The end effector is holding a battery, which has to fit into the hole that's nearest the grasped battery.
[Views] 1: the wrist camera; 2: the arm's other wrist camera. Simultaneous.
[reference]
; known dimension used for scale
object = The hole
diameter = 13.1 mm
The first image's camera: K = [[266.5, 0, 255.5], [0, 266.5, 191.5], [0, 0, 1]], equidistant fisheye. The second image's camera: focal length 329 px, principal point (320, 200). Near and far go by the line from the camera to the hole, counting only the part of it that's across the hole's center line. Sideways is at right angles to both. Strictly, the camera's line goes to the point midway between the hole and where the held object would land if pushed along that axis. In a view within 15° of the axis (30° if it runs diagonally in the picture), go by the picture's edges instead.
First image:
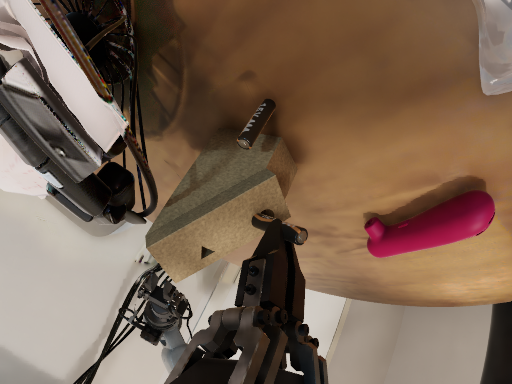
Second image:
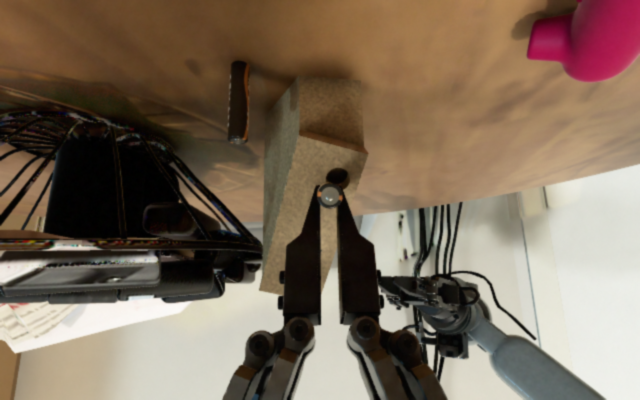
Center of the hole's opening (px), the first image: (266, 217)
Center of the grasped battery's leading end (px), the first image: (256, 220)
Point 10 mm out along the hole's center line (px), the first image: (272, 224)
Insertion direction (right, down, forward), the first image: [-0.39, -0.37, 0.84]
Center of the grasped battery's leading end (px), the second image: (326, 191)
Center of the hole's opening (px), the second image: (337, 179)
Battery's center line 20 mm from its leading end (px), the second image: (328, 193)
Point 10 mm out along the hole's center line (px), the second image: (339, 185)
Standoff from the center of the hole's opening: 2.9 mm
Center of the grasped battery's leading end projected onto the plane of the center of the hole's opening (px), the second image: (326, 190)
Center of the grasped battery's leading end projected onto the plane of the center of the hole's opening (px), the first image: (255, 218)

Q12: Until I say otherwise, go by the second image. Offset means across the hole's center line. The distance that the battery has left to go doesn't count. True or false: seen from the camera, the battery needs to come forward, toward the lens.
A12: True

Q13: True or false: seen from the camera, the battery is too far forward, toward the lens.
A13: False

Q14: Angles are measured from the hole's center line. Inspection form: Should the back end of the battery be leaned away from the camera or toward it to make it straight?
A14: The back end should be leaned 17° away from the camera.

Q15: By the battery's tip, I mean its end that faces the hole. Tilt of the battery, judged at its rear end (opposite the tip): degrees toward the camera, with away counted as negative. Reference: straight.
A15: 17°

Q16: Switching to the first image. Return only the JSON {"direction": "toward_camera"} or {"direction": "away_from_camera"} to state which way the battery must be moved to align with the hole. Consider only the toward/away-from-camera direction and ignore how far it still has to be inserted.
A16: {"direction": "away_from_camera"}

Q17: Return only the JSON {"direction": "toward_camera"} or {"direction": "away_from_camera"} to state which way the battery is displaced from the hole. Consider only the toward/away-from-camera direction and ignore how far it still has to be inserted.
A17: {"direction": "toward_camera"}

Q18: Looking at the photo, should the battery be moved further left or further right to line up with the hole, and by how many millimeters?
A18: Further right, 6.0 mm

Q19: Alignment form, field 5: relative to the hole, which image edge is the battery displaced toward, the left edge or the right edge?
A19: Left edge
